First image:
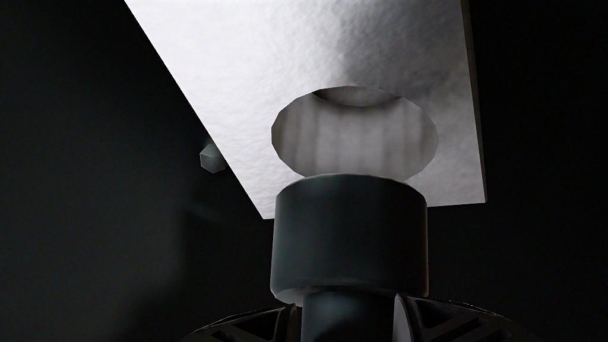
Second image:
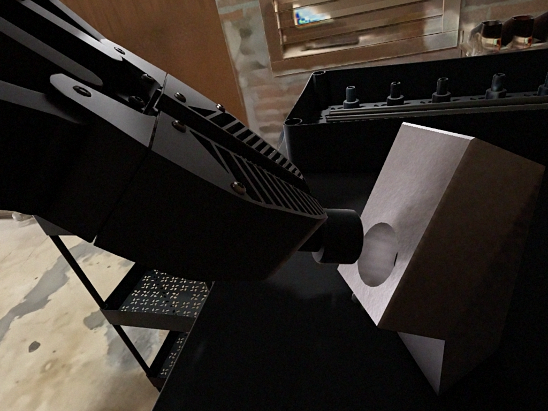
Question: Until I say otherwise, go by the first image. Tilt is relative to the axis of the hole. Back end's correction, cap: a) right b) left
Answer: b
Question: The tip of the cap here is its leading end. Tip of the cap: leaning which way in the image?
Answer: Left
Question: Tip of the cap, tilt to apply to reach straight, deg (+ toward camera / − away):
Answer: -14°
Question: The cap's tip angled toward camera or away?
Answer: toward
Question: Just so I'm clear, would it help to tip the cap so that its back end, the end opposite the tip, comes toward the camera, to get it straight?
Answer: Yes
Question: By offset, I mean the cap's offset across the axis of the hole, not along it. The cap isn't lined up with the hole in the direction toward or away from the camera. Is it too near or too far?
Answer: Too near
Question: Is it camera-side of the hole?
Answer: Yes.
